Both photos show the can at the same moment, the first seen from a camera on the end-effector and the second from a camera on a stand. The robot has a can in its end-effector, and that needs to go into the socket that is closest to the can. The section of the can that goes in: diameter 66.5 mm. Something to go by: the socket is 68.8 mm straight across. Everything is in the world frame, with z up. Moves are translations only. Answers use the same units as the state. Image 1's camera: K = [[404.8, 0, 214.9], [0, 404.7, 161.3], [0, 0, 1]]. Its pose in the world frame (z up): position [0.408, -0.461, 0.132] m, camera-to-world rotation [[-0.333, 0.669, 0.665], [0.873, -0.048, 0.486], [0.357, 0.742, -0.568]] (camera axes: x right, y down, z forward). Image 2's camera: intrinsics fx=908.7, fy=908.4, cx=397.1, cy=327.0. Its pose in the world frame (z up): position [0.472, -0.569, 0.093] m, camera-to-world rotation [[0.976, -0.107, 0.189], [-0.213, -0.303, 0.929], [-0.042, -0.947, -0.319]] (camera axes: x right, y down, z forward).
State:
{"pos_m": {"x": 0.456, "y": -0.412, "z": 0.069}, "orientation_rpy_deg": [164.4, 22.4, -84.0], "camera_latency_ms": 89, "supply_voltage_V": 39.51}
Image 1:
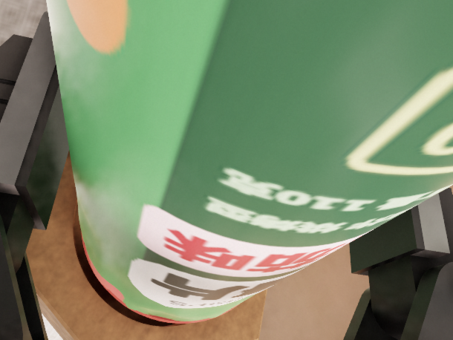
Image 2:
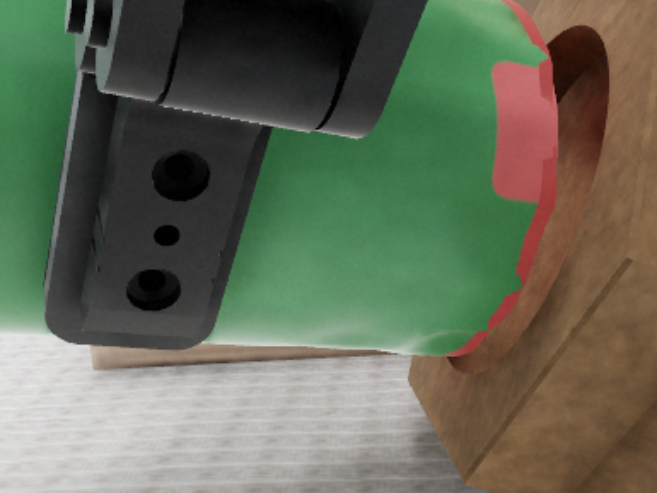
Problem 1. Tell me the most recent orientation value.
[164.4, 22.4, -84.0]
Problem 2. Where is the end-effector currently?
{"x": 0.456, "y": -0.412, "z": 0.069}
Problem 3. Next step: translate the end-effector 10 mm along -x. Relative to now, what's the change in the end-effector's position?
{"x": -0.010, "y": 0.000, "z": 0.000}
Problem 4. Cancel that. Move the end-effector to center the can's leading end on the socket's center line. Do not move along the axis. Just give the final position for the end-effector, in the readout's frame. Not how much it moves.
{"x": 0.456, "y": -0.412, "z": 0.068}
